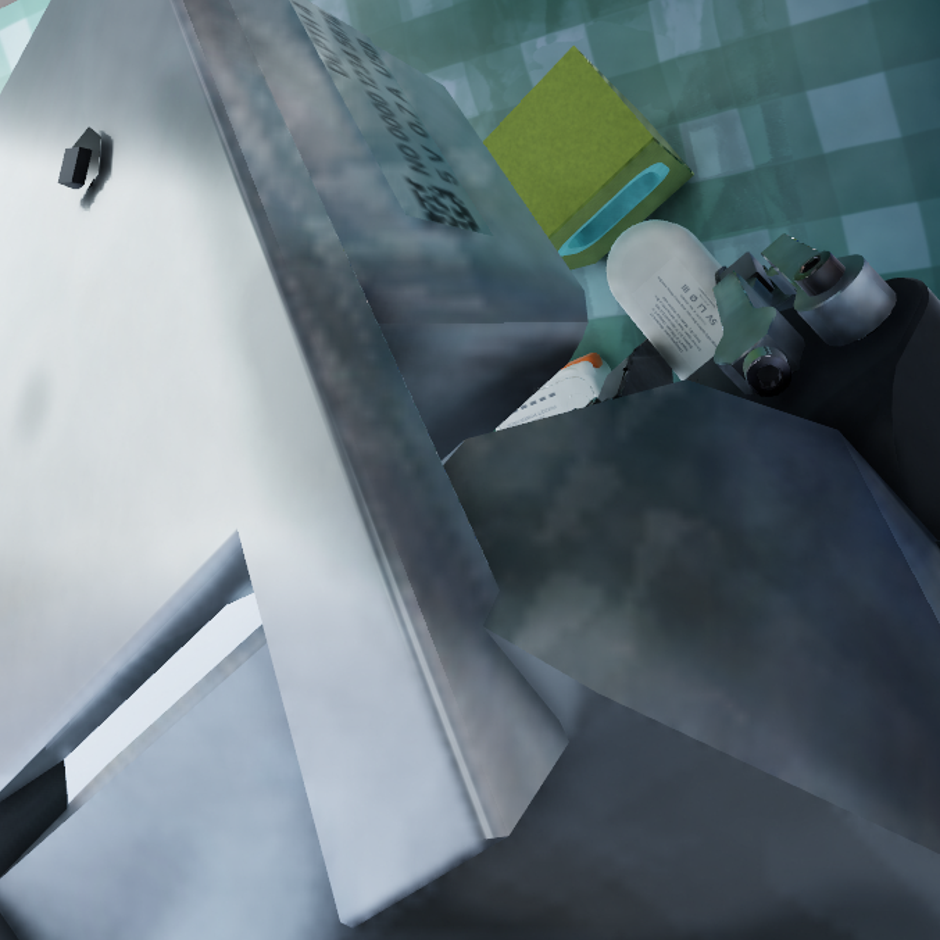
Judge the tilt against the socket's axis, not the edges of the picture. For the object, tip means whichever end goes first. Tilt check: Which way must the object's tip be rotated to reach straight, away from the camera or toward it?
The tip must be rotated 5° toward the camera.
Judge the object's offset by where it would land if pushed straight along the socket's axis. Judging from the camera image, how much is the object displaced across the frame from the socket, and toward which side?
1.7 mm toward the left
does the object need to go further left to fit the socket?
no
